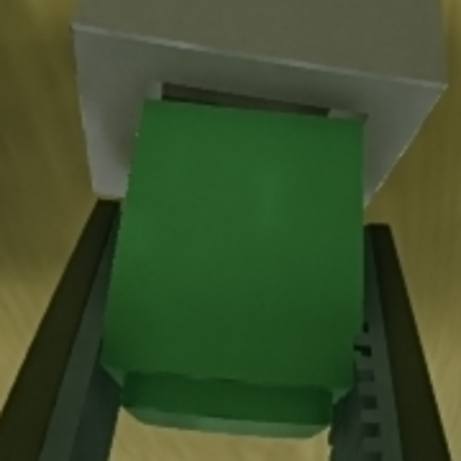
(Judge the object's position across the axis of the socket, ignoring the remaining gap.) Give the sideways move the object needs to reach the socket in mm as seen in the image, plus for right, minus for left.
-0.8 mm
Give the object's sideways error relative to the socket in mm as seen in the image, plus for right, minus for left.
+0.8 mm
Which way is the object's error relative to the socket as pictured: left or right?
Right
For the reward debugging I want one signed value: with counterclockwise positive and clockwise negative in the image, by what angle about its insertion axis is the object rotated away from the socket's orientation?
4.9°
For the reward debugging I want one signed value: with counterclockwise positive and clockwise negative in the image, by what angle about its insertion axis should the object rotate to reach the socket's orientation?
-4.9°
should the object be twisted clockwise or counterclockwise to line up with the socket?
clockwise
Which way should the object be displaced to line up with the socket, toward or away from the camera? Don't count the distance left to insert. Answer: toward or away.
away
